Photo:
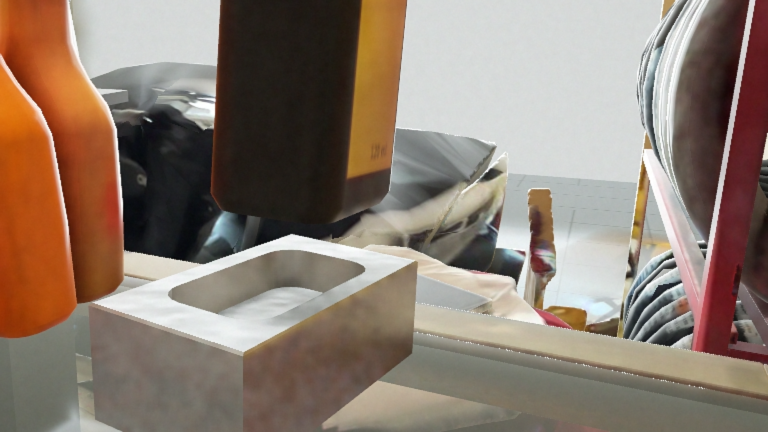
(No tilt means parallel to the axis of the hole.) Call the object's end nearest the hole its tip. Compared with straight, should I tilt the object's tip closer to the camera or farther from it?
Farther from the camera.
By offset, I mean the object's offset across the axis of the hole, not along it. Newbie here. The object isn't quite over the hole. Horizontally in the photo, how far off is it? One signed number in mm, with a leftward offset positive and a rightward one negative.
-9.2 mm
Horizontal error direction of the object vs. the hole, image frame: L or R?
R
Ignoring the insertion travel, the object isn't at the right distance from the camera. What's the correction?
Move it farther from the camera.
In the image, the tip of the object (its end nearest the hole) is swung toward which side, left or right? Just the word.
left
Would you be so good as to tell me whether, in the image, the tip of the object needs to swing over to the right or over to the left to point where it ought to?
It needs to swing 3° over to the right.
